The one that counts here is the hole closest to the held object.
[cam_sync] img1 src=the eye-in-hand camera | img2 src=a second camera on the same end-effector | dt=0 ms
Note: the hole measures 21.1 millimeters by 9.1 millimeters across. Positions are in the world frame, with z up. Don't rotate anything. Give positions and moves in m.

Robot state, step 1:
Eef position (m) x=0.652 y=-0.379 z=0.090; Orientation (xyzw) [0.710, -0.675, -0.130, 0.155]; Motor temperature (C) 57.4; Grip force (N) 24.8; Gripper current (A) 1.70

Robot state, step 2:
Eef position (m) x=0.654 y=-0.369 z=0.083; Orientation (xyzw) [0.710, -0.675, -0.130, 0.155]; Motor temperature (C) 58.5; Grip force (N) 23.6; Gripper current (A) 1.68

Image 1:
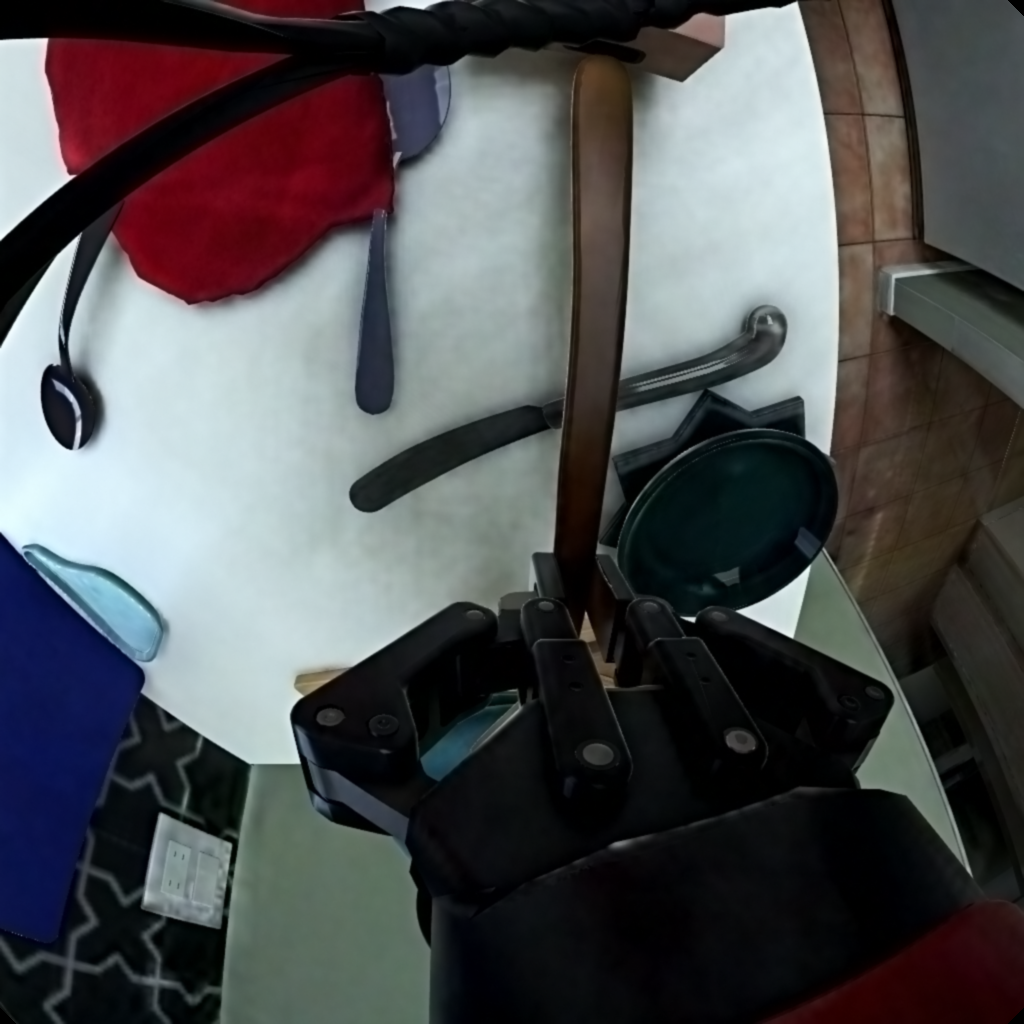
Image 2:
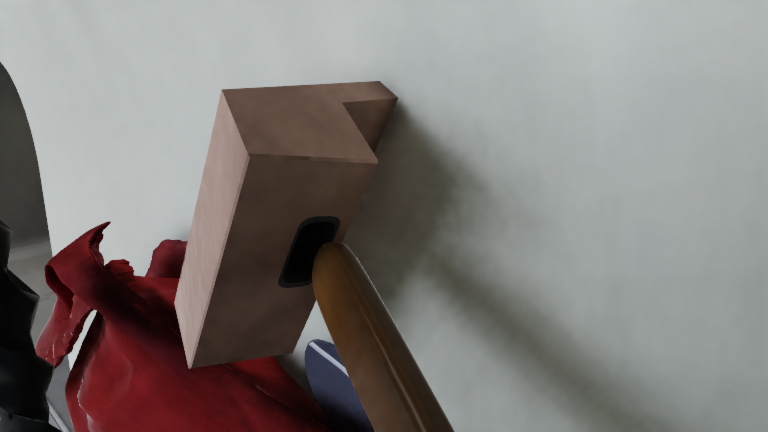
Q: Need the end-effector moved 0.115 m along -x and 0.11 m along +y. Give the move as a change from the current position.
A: x=-0.115 y=0.110 z=0.000
